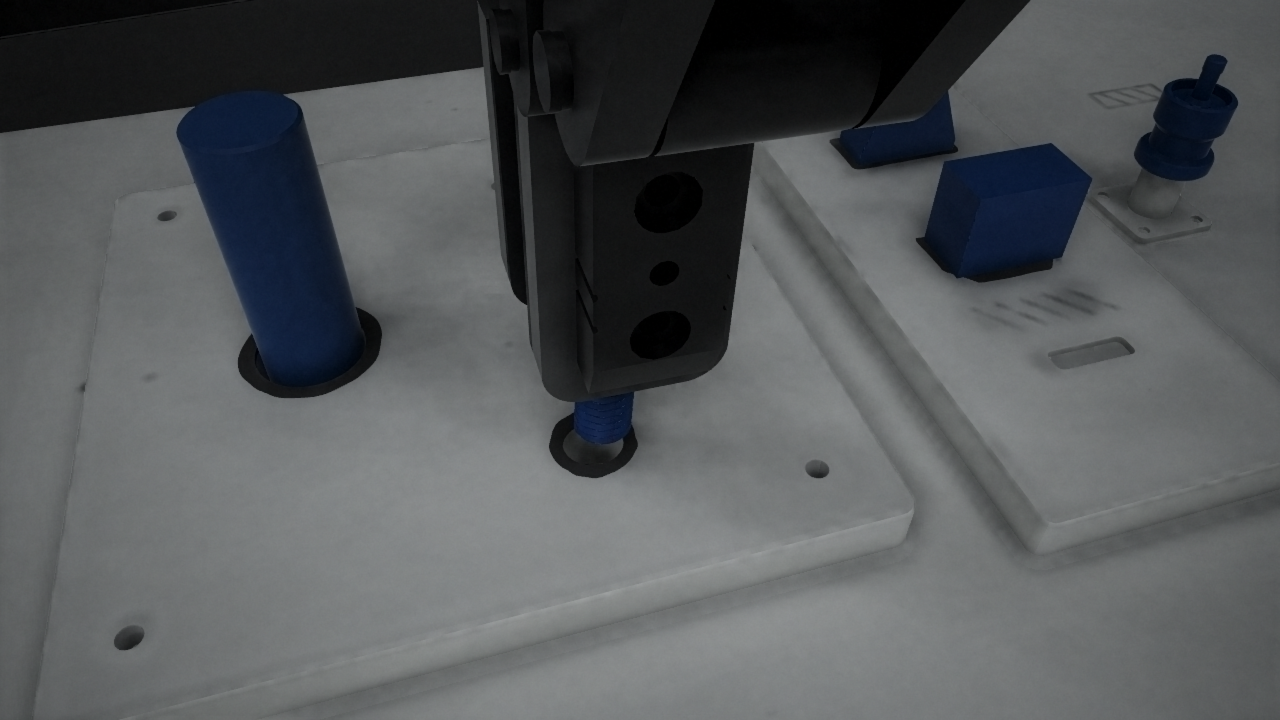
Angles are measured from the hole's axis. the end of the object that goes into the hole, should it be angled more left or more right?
right
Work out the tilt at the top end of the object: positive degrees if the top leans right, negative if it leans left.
+4°
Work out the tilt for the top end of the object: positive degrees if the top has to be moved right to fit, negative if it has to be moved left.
-4°
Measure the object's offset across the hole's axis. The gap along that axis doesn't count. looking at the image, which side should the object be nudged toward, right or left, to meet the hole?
left
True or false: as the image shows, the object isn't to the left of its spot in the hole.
True
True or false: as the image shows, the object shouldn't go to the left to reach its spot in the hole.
False
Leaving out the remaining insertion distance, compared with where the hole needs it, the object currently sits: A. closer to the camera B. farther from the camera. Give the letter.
A
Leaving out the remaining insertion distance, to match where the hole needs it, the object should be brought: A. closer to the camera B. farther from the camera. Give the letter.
B
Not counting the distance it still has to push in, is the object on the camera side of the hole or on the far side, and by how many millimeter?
On the camera side, 2 mm.
